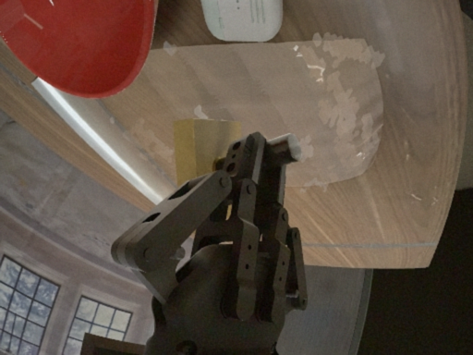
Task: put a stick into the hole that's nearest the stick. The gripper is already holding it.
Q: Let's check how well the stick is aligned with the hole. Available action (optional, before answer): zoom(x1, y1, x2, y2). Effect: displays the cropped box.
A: zoom(190, 130, 310, 250)
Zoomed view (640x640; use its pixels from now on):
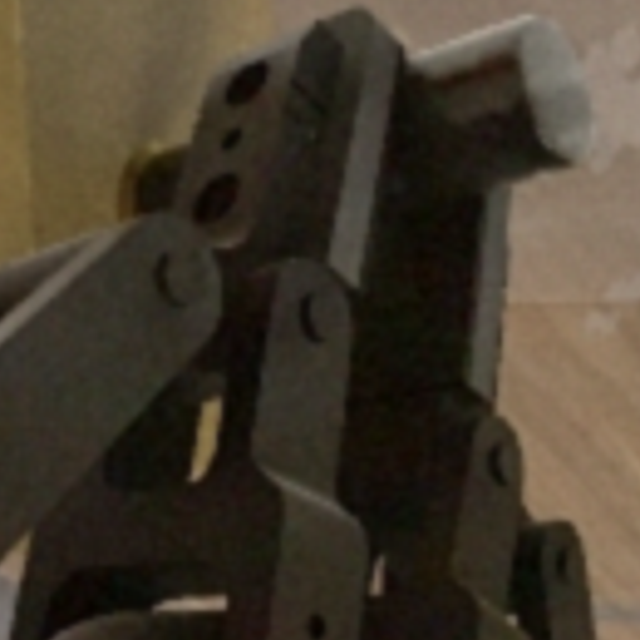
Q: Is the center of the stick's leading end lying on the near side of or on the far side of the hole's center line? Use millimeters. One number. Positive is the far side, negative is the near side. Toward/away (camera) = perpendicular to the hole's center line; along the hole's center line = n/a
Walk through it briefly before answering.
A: Leading end at x=177, y=212, hole at x=155, y=211
Gap along the axis ≈ 4.0 mm
Pushed straight in, it lands at x=154, y=211
Its miss has a component of 1.2 px to the near side
Scale that way ≈ 3.73 px/mm
Offset = 1.2 / 3.73 = 0.3 mm
=> -0.3
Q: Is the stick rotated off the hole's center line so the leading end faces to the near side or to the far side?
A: Far side
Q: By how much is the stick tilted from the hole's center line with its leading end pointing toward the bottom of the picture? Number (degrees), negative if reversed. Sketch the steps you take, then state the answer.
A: Leading end at x=177, y=212
50 mm back along its center line: x=475, y=115
If it were straight, that would be at x=517, y=221
The difference has a component of 102.4 px toward the top of the picture
At about 8.22 px/mm, that's 102.4 / 8.22 = 12.5 mm
Its rear end leans asin(12.5 / 50) = 14° that way, so its leading end points toward the bottom of the picture
=> +14
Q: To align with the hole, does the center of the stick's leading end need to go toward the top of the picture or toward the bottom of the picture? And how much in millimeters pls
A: Up, 0.1 mm
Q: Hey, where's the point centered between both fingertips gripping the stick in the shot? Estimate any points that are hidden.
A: x=373, y=147
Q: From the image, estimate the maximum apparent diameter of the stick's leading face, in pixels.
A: 127 px
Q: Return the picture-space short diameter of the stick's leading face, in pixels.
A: 84 px
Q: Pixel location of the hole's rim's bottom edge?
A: x=153, y=281
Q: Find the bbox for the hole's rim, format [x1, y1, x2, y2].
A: [115, 141, 191, 281]
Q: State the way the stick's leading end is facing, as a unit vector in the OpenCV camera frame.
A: [-0.74, 0.21, 0.63]
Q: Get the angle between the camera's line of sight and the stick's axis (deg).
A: 48°
